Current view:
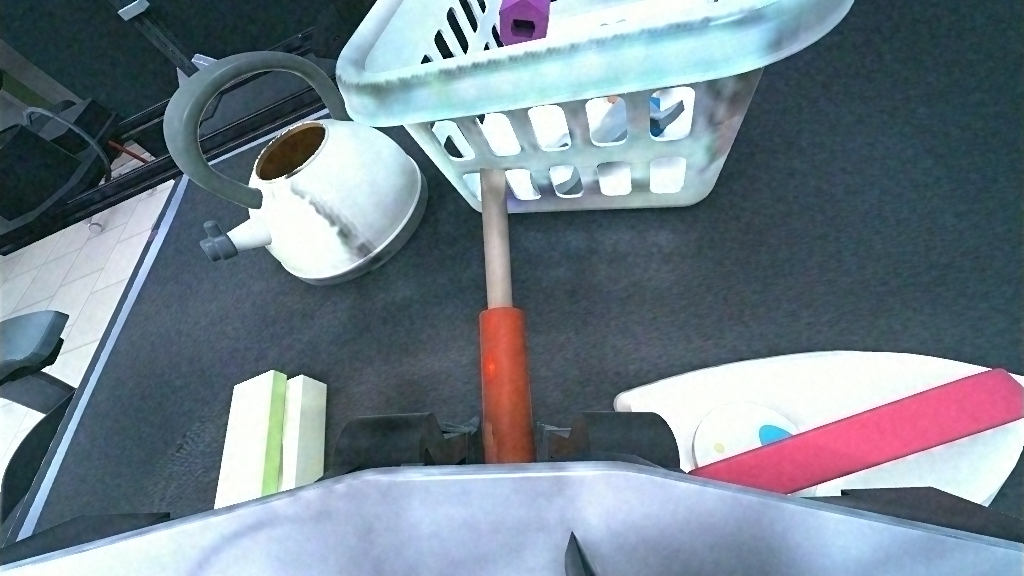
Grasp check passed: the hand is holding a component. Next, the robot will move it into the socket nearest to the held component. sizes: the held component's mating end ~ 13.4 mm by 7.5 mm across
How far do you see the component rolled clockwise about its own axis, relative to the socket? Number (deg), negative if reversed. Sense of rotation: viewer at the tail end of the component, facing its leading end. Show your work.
Across its leading end, its midline runs from (479, 169) to (505, 171)
Matched to the socket, that would run from (479, 170) to (505, 169)
So it's rolled about 12° clockwise
Answer: +12
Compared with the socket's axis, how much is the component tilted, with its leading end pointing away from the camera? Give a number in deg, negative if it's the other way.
-5
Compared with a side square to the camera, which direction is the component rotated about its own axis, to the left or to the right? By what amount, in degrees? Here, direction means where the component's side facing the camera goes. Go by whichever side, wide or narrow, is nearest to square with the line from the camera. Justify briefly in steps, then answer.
Across its leading end, its midline runs from (479, 169) to (505, 171)
Square to the camera, that would run from (479, 170) to (505, 169)
So it's rolled about 12° to the right
Answer: 12 degrees right
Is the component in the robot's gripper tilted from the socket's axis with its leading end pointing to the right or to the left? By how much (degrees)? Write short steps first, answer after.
Leading end at (492, 170)
50 mm back along its center line: (497, 257)
If it were straight, that would be at (475, 249)
The difference has a component of 23.8 px to the right
At about 2.17 px/mm, that's 23.8 / 2.17 = 11.0 mm
Its tail end leans asin(11.0 / 50) = 13° that way, so its leading end points to the left
Answer: 13 degrees left
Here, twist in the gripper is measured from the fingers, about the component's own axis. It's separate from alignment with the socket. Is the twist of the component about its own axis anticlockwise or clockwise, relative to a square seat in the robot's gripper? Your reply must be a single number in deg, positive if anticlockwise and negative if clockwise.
-12
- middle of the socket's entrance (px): (522, 28)
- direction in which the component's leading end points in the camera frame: [-0.07, -0.93, 0.36]
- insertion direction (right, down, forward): [0.13, -0.87, 0.47]
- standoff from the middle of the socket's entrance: 134.7 mm
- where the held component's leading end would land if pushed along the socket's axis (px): (523, 28)
